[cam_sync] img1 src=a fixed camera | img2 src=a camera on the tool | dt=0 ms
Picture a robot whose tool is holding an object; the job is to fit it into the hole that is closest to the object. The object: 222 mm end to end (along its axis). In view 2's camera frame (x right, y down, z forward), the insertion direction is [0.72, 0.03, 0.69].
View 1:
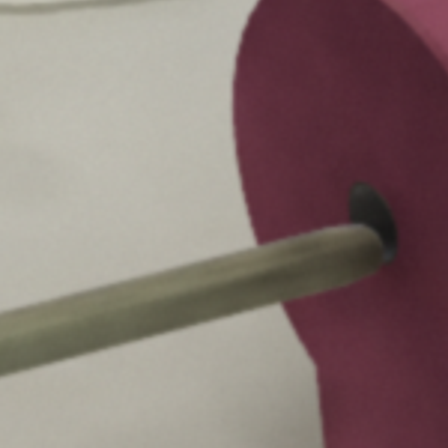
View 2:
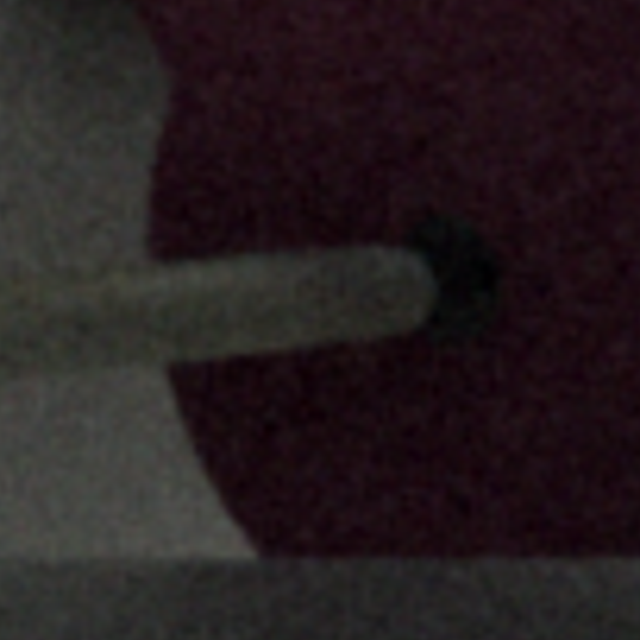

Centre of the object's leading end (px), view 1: [374, 246]
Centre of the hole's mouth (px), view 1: [373, 223]
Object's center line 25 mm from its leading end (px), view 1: [74, 325]
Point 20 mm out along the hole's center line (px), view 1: [145, 301]
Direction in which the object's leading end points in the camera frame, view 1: [0.95, -0.23, 0.20]
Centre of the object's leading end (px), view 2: [410, 287]
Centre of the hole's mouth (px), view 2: [447, 279]
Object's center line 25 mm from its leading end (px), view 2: [125, 316]
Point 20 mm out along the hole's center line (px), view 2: [200, 322]
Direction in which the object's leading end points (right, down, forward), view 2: [0.67, 0.09, 0.74]
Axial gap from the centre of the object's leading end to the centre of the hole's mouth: 0.8 mm
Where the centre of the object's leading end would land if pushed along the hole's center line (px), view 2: [419, 286]
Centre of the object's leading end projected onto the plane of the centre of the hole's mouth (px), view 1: [384, 243]
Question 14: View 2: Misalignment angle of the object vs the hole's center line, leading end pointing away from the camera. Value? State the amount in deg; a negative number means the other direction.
4.9
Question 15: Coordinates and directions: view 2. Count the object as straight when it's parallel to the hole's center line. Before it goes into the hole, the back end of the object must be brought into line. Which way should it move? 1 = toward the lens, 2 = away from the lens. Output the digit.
2
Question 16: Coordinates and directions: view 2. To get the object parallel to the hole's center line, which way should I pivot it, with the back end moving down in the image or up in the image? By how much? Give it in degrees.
Down, 2.1°
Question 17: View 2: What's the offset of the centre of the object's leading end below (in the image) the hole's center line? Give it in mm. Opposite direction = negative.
0.1
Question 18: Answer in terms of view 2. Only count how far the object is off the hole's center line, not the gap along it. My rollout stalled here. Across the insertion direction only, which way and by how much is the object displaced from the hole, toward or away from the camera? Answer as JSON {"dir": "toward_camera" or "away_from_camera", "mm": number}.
{"dir": "away_from_camera", "mm": 1.8}
